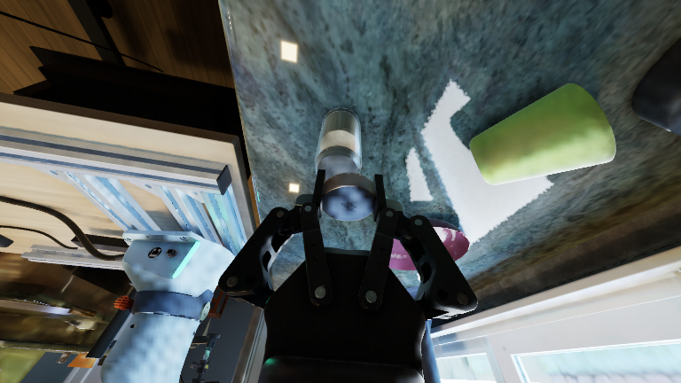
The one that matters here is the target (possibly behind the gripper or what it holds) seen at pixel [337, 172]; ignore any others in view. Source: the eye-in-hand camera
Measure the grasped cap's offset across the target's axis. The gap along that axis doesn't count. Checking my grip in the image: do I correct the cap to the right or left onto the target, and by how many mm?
Left, 10.4 mm
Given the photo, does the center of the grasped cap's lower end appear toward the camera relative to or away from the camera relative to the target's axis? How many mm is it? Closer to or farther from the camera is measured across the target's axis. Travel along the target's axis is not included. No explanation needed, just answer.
Away, 5.6 mm
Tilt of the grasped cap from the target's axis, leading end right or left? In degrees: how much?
Left, 0.3 deg
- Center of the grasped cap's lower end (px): (348,192)
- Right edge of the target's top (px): (360,173)
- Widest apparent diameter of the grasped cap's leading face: 54 px
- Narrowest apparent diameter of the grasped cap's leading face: 37 px
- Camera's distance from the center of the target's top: 18.0 cm
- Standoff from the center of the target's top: 18.7 mm
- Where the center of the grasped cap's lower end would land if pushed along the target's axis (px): (348,177)
